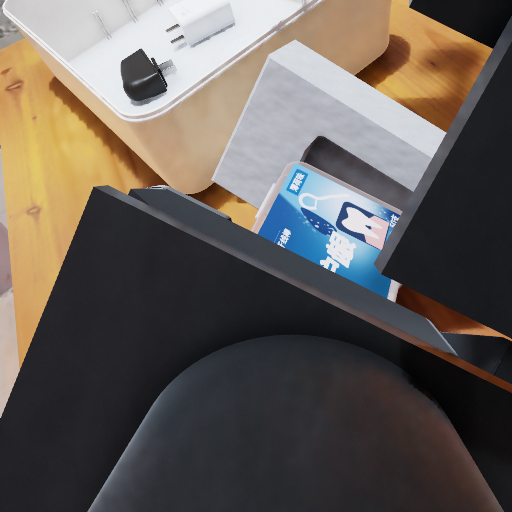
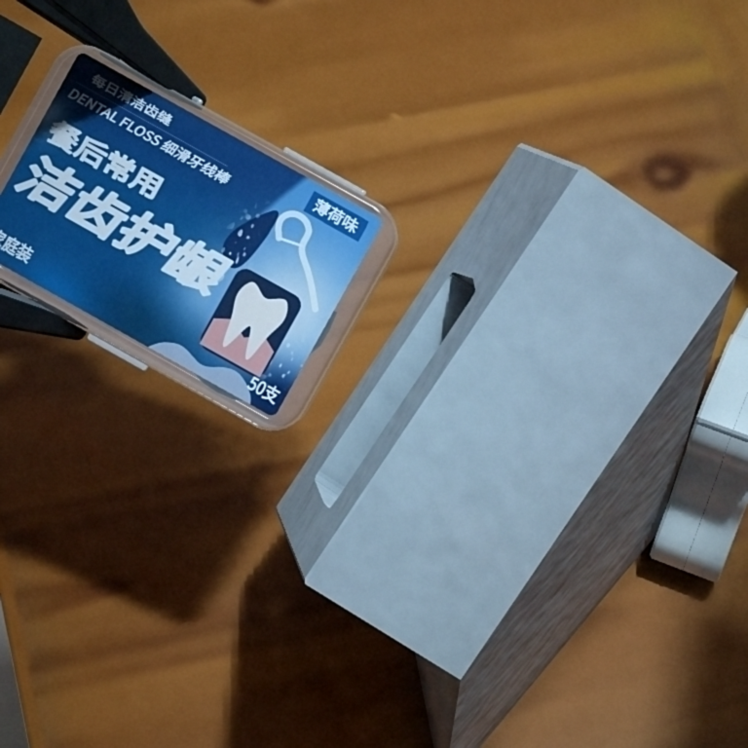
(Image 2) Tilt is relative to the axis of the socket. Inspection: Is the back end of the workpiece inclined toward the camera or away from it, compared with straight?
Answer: The back end is inclined 14° away from the camera.
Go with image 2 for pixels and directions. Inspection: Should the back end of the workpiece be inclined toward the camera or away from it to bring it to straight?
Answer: The back end should be inclined 14° toward the camera.
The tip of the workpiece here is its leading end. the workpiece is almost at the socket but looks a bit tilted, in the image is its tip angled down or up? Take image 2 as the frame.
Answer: its tip is angled up.
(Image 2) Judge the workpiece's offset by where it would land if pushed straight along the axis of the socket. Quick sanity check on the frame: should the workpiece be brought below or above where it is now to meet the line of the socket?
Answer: Below
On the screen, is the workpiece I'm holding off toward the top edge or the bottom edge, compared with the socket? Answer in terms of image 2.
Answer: top
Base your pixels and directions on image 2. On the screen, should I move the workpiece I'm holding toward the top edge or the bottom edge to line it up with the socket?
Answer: bottom
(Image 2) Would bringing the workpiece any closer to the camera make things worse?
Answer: No
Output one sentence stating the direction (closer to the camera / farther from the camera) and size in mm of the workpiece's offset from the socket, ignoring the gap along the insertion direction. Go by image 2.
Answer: The workpiece is 0.8 mm farther from the camera.
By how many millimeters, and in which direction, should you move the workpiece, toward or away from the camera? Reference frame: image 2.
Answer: 0.8 mm toward the camera
